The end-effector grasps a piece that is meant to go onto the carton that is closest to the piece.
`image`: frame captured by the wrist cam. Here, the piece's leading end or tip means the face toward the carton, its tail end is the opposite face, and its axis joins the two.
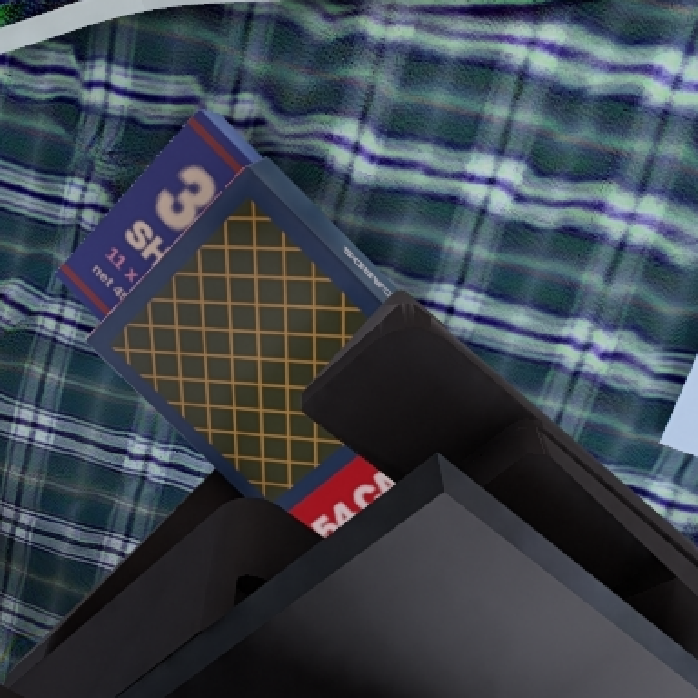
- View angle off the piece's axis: 24.6°
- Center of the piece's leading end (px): (316, 371)
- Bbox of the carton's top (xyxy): [50, 105, 494, 551]
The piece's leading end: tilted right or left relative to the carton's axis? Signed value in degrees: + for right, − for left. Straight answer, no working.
2.8
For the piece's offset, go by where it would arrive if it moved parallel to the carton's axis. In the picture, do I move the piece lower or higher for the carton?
Move it higher in the picture.
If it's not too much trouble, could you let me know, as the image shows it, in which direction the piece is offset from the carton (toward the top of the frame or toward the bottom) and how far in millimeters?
Toward the bottom of the frame, 0.9 mm
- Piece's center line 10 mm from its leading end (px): (308, 386)
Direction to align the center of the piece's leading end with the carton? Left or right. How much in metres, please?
0.0197 m left
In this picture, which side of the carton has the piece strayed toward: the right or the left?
It has strayed toward the right.
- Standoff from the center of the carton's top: 0.0289 m
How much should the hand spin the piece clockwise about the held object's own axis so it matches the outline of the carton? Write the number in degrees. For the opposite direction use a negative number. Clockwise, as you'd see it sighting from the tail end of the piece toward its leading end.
-0.6
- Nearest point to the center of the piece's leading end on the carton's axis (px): (239, 363)
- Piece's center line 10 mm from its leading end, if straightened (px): (310, 382)
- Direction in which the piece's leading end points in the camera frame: [0.24, -0.33, 0.91]
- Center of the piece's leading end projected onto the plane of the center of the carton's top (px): (332, 344)
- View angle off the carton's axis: 17.9°
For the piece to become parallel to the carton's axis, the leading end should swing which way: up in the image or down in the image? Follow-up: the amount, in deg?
6.8° down
